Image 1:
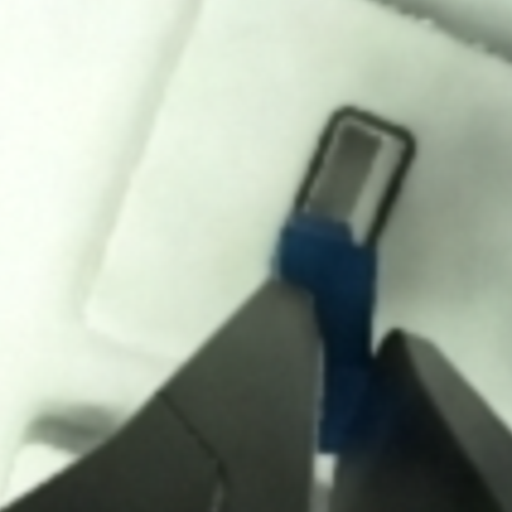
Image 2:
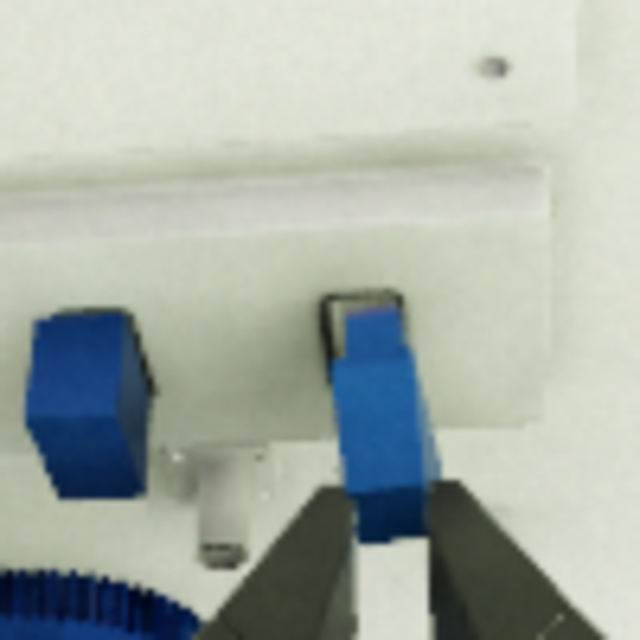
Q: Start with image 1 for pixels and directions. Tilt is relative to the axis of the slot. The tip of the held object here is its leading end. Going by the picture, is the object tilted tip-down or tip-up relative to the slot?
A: tip-up

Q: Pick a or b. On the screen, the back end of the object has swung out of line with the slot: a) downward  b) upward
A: a

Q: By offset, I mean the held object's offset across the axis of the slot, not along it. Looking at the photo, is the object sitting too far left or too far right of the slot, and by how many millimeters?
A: Too far left, 6.4 mm

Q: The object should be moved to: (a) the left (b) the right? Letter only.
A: b

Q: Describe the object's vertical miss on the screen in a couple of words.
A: Too far down

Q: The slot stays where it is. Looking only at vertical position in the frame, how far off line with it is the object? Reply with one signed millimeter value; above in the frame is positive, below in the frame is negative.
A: -7.7 mm

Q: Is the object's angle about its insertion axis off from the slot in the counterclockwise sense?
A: Yes.
